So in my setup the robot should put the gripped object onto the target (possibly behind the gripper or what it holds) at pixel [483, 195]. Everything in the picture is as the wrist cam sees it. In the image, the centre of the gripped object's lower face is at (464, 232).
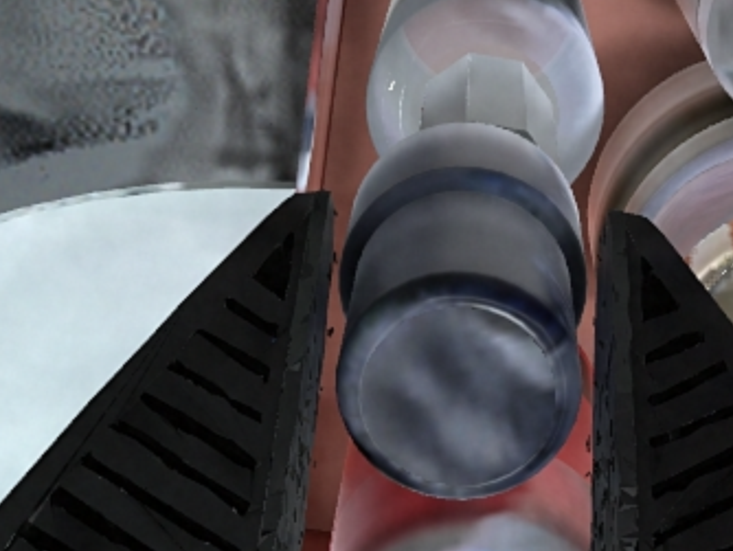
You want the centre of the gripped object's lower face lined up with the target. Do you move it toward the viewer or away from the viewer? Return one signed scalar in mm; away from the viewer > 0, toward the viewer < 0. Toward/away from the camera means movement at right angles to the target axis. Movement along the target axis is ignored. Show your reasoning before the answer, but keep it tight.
Leading end at (464, 232), target at (483, 195)
Gap along the axis ≈ 19.9 mm
Pushed straight on, it lands at (467, 169)
Its miss has a component of 25.9 px toward the viewer
Scale that way ≈ 9.29 px/mm
Offset = 25.9 / 9.29 = 2.8 mm
Answer: 2.8
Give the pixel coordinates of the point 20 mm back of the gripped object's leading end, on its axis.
(461, 316)
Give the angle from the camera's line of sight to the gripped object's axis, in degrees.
20
